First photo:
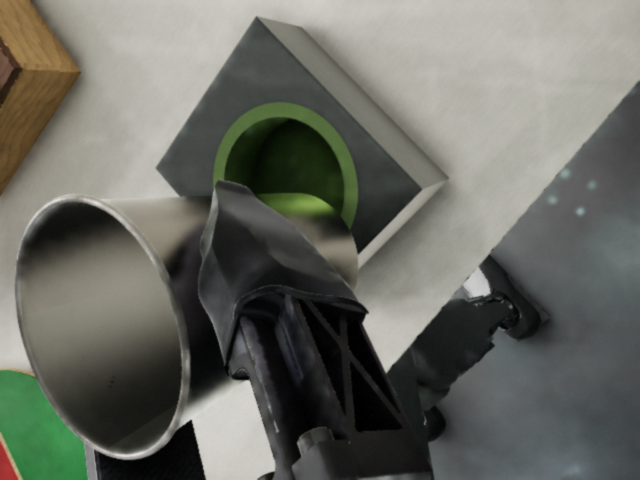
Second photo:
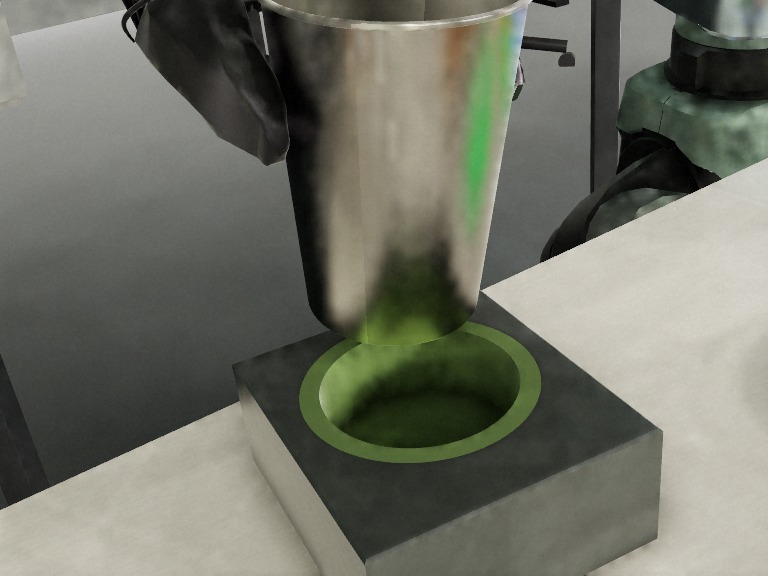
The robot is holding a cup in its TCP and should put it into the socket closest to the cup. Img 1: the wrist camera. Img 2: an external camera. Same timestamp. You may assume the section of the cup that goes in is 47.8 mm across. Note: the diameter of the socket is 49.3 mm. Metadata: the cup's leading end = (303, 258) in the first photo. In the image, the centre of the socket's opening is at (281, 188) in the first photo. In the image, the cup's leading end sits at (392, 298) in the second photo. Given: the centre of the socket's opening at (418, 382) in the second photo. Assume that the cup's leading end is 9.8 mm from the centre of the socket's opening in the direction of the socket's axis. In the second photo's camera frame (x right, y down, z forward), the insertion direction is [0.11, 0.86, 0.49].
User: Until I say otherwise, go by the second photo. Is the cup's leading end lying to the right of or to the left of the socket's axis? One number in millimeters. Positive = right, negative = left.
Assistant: -4.2
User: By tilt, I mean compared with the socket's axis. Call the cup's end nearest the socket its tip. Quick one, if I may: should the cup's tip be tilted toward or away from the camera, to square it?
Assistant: Toward
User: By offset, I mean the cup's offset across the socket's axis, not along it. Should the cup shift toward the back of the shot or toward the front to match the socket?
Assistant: Toward the front
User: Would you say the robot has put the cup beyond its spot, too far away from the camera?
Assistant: Yes
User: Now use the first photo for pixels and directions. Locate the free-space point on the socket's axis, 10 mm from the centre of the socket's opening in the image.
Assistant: (266, 191)
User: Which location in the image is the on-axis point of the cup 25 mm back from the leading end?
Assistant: (255, 274)
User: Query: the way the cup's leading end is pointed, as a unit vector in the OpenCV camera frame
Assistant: [0.56, -0.17, 0.81]
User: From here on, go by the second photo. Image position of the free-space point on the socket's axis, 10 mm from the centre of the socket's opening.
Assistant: (415, 348)
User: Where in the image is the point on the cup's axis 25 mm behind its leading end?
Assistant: (393, 214)
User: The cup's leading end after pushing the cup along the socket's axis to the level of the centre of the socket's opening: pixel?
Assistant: (396, 329)
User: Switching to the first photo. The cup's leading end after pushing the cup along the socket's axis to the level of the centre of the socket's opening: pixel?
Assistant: (316, 252)
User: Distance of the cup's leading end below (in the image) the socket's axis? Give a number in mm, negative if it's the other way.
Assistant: 25.3
